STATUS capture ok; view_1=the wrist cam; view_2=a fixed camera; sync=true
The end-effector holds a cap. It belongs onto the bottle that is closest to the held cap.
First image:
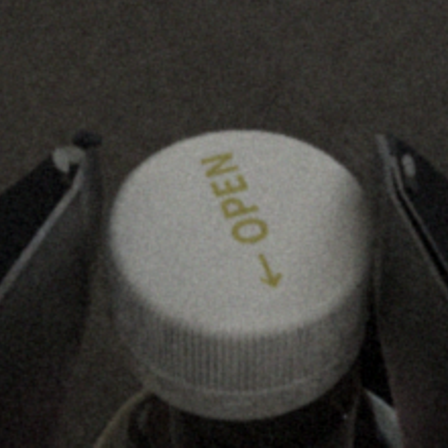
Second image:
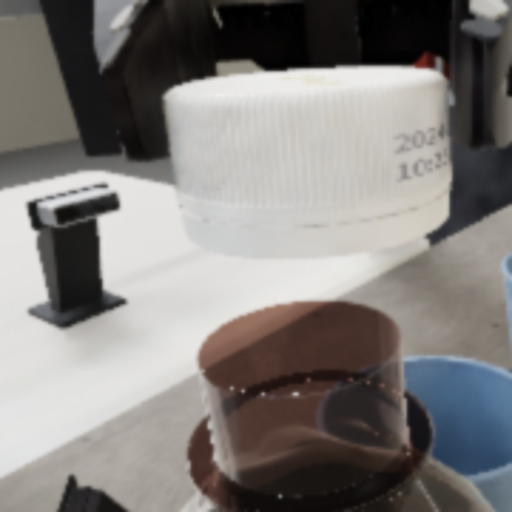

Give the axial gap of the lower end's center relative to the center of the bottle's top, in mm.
15

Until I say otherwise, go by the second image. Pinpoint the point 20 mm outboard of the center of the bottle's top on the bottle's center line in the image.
(282, 175)

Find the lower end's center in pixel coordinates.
(318, 215)

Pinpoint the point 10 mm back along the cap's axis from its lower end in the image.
(310, 127)

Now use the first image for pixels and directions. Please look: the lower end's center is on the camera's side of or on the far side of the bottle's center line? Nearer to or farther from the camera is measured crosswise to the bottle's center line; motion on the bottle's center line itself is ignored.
camera's side

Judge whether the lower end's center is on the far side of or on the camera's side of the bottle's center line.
camera's side

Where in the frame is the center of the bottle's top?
(265, 365)

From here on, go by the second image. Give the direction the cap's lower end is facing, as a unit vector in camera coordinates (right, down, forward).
[0.05, 0.93, 0.37]

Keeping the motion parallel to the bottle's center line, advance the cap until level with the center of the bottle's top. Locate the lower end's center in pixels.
(328, 330)

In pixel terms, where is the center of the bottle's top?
(300, 339)

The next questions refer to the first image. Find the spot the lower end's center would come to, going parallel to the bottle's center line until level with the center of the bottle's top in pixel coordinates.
(239, 380)

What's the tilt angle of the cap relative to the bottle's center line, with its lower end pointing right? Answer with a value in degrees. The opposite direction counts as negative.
0

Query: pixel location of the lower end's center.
(239, 306)

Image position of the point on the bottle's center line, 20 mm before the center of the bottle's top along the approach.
(268, 262)

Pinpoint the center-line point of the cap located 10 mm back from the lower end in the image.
(240, 249)

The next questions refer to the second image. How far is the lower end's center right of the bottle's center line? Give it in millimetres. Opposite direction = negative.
+4

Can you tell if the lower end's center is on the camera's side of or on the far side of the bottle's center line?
far side

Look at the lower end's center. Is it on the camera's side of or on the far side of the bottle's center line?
far side
